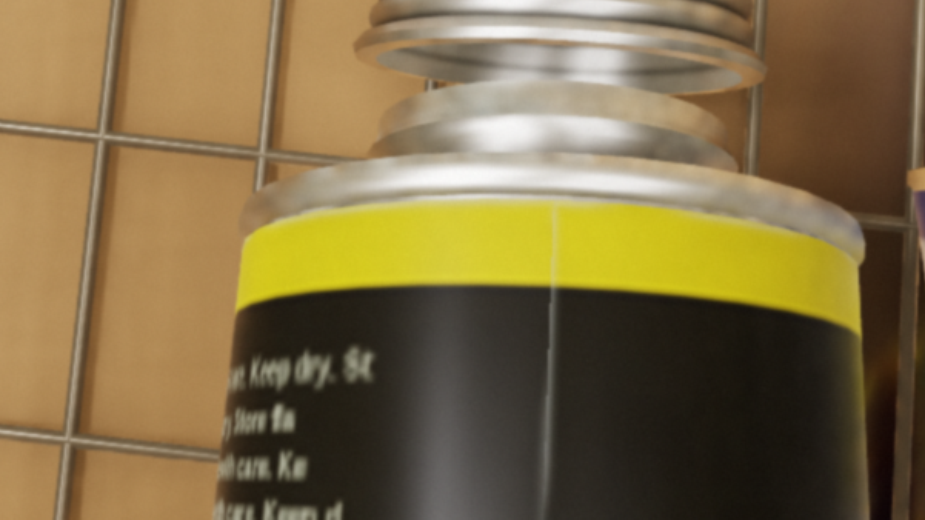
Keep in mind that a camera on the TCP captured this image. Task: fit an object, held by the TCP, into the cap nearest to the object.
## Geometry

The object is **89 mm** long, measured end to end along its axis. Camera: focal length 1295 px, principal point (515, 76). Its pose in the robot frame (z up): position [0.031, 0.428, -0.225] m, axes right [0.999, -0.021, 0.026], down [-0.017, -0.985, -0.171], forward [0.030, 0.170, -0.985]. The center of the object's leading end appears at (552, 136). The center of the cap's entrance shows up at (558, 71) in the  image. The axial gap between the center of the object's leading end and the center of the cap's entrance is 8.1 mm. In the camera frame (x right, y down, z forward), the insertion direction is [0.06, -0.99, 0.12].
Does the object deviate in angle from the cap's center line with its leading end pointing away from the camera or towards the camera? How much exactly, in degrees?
Away, 11.9°
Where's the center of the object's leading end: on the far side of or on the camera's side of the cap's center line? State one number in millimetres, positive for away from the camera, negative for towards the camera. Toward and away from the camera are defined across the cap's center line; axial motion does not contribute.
-5
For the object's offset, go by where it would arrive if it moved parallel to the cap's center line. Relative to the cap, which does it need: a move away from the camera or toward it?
away
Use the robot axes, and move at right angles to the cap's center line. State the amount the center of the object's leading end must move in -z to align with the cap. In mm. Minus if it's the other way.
5
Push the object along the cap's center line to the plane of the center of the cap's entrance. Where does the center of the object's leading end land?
(556, 66)
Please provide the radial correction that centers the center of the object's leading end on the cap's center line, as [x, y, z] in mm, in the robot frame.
[0.5, 0.2, -4.7]
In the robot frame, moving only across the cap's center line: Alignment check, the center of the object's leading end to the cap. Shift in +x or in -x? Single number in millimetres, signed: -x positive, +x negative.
0
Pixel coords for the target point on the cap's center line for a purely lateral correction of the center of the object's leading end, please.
(554, 139)
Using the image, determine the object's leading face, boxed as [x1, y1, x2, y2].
[379, 79, 726, 179]
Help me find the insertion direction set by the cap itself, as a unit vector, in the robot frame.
[0.08, 1.00, 0.05]
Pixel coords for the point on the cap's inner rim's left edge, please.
(376, 61)
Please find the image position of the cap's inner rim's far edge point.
(556, 92)
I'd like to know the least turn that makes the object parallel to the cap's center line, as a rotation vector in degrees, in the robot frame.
[12, -1, -1]
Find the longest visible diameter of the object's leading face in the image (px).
348 px
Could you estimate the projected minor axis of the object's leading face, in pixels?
100 px
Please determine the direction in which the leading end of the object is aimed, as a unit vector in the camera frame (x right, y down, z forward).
[0.04, -0.94, 0.33]
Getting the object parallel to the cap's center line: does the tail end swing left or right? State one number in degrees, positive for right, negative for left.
-1.3
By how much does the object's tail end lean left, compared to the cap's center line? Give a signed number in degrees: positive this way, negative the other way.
-1.3
